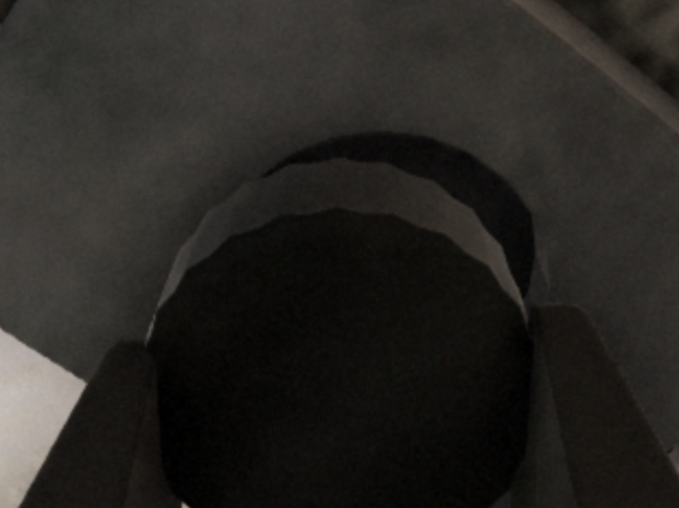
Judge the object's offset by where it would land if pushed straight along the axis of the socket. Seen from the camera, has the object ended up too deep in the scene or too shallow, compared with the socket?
Too shallow

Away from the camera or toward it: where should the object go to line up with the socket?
Away from it

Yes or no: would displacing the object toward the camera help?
No

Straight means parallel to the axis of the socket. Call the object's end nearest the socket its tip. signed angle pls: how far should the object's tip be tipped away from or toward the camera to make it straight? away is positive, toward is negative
-4°

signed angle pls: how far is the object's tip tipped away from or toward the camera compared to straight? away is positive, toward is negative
+4°

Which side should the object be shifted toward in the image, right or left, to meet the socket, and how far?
Right, 3.0 mm

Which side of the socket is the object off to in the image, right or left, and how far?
Left, 3.0 mm

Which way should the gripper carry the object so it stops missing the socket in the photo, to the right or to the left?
It should carry it to the right.
